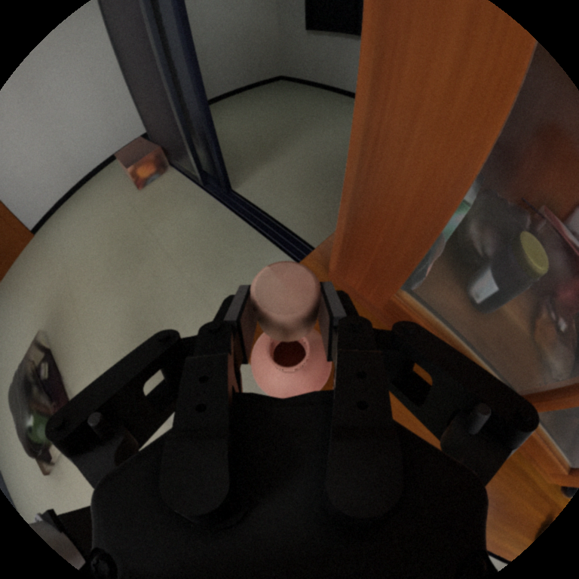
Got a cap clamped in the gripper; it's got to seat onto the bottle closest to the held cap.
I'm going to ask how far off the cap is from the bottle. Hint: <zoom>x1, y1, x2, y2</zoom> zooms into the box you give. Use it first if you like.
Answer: <zoom>180, 240, 340, 400</zoom>
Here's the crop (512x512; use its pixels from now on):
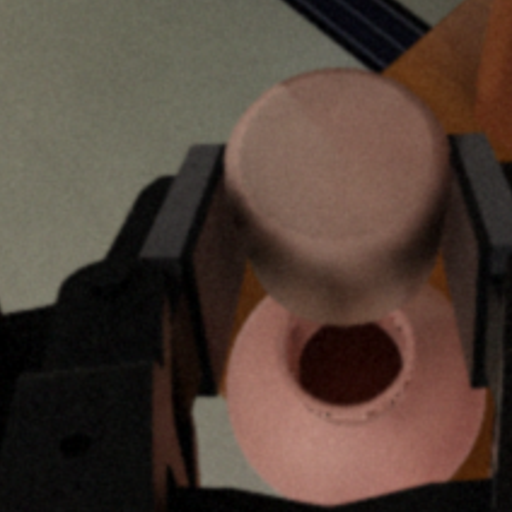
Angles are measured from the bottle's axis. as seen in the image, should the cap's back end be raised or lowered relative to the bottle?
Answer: it should be lowered.
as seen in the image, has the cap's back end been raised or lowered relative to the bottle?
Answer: it's been raised.
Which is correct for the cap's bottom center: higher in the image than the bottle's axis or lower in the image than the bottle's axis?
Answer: Higher
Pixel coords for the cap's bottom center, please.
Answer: [343, 234]
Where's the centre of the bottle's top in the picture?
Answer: [345, 346]
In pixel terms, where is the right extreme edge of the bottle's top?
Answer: [416, 345]
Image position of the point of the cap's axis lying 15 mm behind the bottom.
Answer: [339, 193]
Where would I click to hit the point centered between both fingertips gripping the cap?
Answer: [340, 210]
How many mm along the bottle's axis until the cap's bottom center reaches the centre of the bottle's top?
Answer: Hard to tell from nearly end-on: about 22 to 40 mm. A side view would help.
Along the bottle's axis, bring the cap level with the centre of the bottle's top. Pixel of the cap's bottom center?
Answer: [351, 291]
